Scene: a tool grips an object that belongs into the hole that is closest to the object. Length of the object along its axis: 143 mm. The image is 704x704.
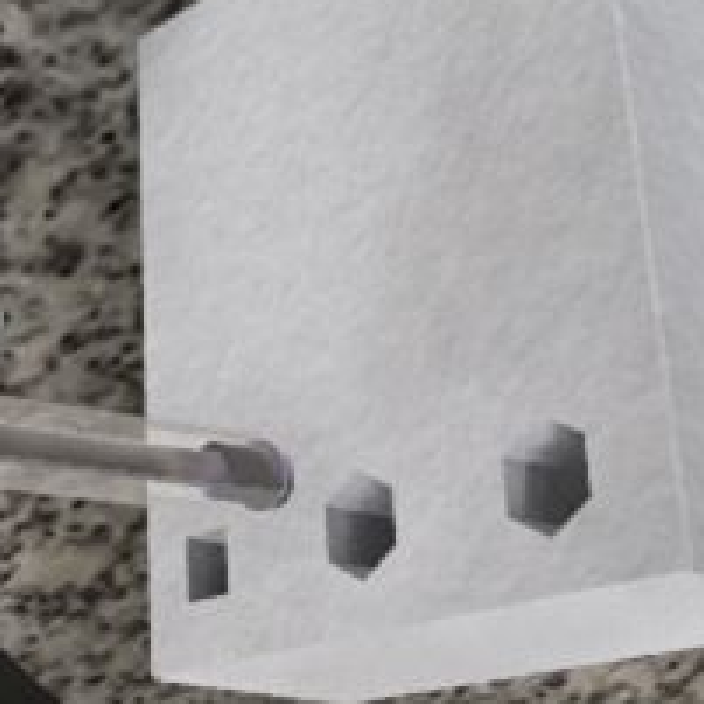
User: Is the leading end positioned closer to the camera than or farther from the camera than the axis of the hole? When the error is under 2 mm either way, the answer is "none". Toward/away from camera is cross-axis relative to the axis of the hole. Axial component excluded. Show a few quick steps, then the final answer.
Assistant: Leading end at [272, 478], hole at [359, 524]
Gap along the axis ≈ 13.8 mm
Pushed straight in, it lands at [383, 498]
Its miss has a component of 20.3 px closer to the camera
Scale that way ≈ 6.77 px/mm
Offset = 20.3 / 6.77 = 3.0 mm
=> Closer

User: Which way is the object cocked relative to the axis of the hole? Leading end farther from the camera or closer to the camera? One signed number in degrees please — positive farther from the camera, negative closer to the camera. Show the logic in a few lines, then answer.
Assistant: Leading end at [272, 478]
20 mm back along its center line: [120, 457]
If it were straight, that would be at [98, 446]
The difference has a component of 20.5 px closer to the camera
At about 6.11 px/mm, that's 20.5 / 6.11 = 3.4 mm
Its back end leans asin(3.4 / 20) = 10° that way, so its leading end points farther from the camera
=> 10

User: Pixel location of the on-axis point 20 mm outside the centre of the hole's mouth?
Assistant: [196, 496]

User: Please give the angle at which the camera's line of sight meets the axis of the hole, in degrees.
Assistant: 50 deg
